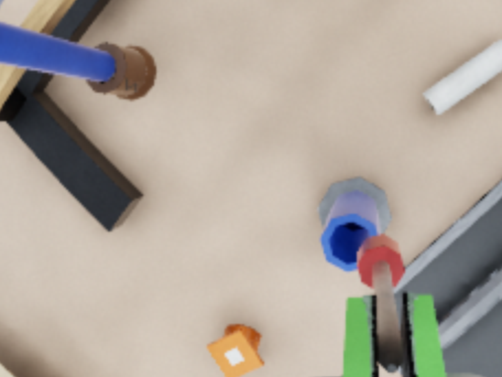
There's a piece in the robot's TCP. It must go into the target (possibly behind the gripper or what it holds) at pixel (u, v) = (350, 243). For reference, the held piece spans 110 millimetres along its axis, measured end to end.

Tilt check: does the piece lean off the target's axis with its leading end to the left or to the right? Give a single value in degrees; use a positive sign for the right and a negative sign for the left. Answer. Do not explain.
0
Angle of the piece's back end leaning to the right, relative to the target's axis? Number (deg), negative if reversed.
0
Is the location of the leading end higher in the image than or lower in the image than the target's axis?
Higher
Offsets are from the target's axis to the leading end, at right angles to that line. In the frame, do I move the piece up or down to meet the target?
down
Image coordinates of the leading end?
[379, 255]
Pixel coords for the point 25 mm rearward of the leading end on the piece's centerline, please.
[381, 271]
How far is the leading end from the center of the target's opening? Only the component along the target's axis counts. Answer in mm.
Can't tell exactly when looking along the axis: roughly 33 to 64 mm. A look from the side would help.
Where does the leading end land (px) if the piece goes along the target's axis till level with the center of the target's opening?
[378, 229]
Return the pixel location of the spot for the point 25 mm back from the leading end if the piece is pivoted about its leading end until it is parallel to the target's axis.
[380, 272]
